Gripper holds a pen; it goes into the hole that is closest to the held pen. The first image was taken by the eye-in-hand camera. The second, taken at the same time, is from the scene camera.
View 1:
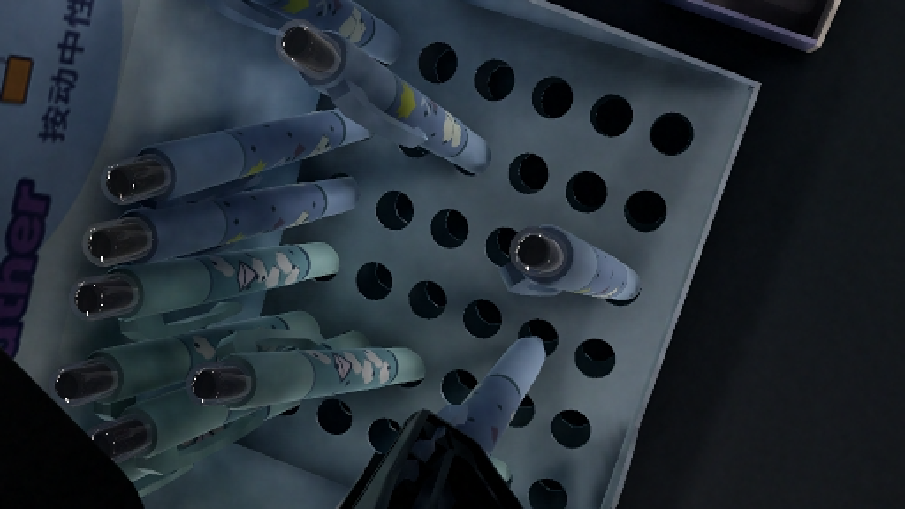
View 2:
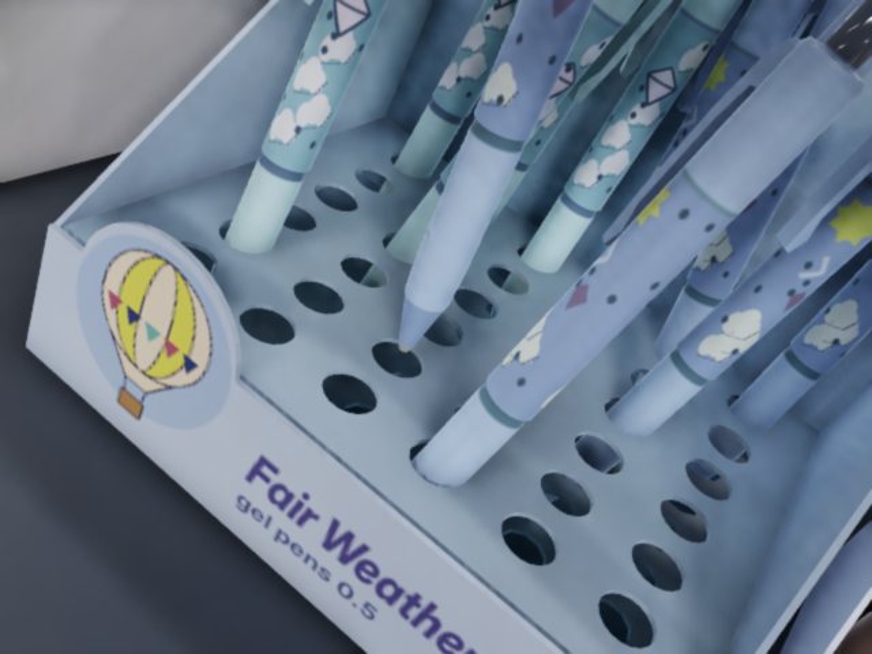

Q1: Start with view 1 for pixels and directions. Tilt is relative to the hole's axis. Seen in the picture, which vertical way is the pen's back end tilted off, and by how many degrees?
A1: Down, 2°
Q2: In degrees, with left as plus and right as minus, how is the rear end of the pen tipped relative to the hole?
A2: +3°
